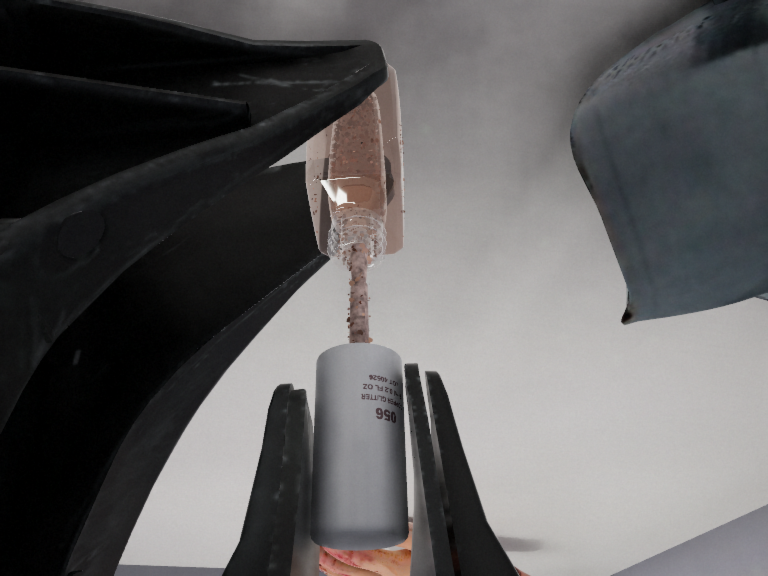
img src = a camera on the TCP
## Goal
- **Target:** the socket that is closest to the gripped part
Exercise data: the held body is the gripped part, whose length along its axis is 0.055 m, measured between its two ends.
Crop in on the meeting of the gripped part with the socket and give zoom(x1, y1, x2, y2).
zoom(230, 160, 460, 390)
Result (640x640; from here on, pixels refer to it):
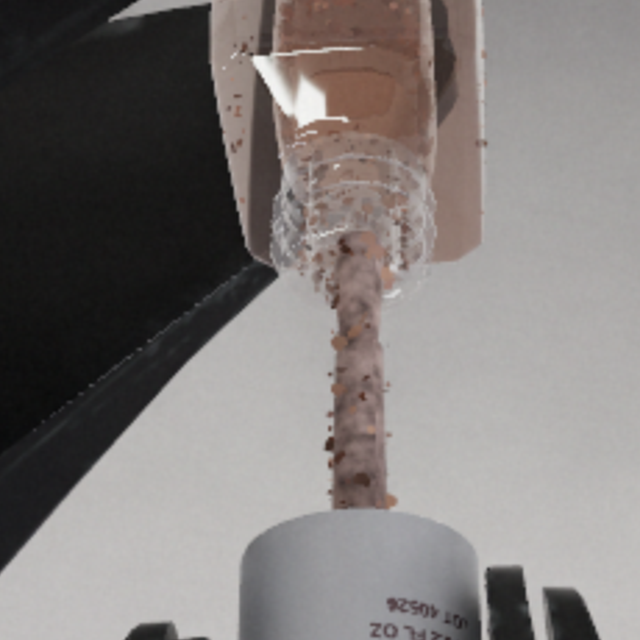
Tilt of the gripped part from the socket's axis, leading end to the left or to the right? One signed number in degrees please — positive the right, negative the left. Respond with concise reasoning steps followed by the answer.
Leading end at (360, 235)
20 mm back along its center line: (360, 489)
If it were straight, that would be at (362, 478)
The difference has a component of 1.9 px to the left
At about 15.9 px/mm, that's 1.9 / 15.9 = 0.1 mm
Its back end leans asin(0.1 / 20) = 0° that way
=> 0
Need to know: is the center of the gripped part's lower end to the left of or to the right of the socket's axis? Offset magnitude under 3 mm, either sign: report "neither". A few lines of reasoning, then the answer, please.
Leading end at (360, 235), socket at (353, 274)
Gap along the axis ≈ 1.0 mm
Pushed straight in, it lands at (360, 224)
Its miss has a component of 7.4 px to the right
Scale that way ≈ 14.13 px/mm
Offset = 7.4 / 14.13 = 0.5 mm
=> neither
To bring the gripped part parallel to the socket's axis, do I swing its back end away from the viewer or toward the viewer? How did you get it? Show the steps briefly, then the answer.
Leading end at (360, 235)
20 mm back along its center line: (360, 489)
If it were straight, that would be at (362, 478)
The difference has a component of 11.3 px away from the viewer
At about 8.62 px/mm, that's 11.3 / 8.62 = 1.3 mm
Its back end leans asin(1.3 / 20) = 4° that way, so its leading end points toward the viewer
=> toward
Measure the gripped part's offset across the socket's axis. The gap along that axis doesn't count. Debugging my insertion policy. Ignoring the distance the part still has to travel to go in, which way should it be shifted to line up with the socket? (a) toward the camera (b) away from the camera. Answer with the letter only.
b
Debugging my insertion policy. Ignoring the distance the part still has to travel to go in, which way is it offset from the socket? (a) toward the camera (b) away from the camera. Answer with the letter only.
a
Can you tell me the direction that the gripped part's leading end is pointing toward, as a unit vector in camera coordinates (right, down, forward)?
[-0.02, -0.84, 0.54]
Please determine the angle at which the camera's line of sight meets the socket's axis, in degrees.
51
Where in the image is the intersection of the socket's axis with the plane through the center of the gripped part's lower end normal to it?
(353, 285)
